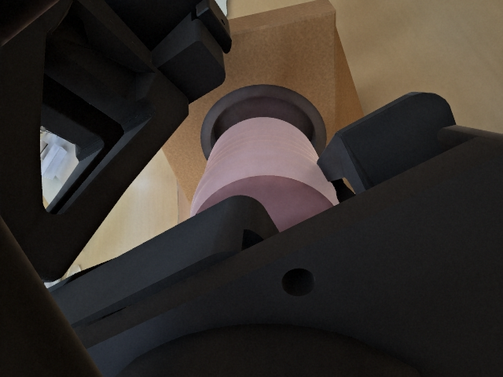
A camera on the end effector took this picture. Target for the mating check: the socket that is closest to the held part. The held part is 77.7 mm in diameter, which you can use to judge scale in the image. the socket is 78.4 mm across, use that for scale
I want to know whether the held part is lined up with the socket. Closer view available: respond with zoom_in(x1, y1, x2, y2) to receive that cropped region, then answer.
zoom_in(140, 60, 420, 340)
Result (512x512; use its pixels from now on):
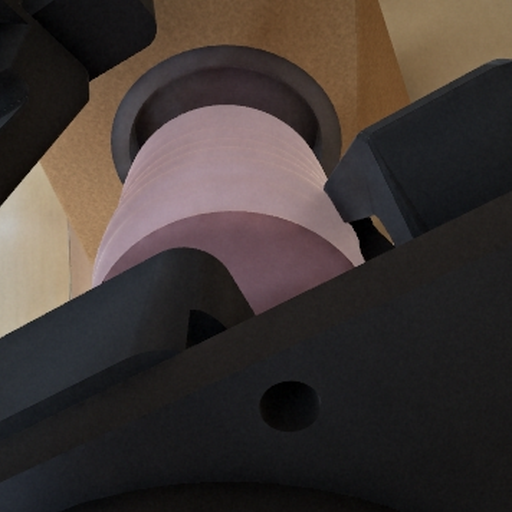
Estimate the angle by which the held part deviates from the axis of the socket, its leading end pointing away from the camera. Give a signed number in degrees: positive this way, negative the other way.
22
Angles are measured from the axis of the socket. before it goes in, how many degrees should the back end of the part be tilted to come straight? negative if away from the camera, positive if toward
-22°
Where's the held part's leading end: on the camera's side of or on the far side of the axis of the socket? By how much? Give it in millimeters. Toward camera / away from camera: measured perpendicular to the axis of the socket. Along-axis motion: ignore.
far side, 8.4 mm
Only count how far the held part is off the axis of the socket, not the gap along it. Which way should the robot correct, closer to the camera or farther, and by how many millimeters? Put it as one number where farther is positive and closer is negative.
-8.4 mm
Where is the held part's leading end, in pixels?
(224, 206)
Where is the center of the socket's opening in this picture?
(225, 156)
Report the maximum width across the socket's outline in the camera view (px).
194 px
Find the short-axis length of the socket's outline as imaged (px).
161 px
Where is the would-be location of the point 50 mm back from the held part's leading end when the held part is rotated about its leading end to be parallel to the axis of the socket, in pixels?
(222, 307)
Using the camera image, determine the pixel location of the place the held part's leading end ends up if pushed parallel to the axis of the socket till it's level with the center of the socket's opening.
(225, 172)
